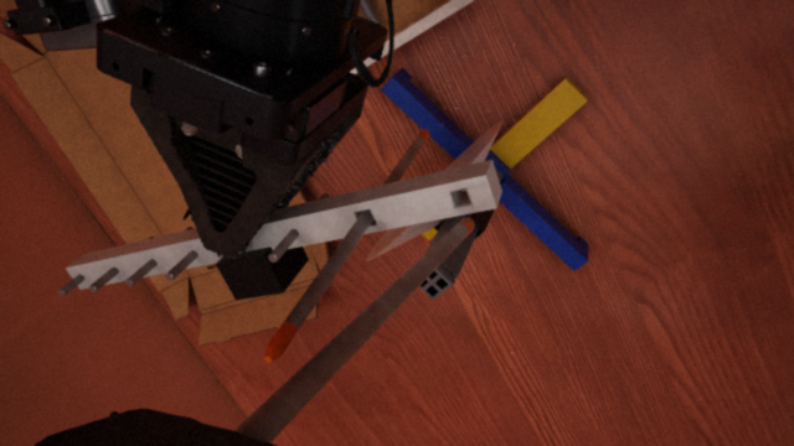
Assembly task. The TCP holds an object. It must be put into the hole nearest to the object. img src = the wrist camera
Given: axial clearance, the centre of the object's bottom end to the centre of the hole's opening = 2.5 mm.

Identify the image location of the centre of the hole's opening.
(460, 198)
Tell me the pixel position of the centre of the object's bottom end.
(470, 222)
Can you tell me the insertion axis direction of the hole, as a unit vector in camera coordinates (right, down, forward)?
[0.29, -0.46, 0.84]
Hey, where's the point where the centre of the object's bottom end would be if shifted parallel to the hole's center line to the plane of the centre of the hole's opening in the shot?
(471, 218)
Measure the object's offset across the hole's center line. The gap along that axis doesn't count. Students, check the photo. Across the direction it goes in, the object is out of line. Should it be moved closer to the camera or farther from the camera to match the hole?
Closer
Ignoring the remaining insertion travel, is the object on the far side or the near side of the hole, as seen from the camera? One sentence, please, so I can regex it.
It is on the far side.
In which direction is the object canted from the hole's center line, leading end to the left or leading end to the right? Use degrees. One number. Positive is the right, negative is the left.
8
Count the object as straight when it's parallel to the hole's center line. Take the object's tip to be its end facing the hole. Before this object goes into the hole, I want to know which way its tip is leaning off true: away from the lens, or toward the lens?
Away from the lens
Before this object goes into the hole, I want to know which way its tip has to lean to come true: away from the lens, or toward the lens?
Toward the lens
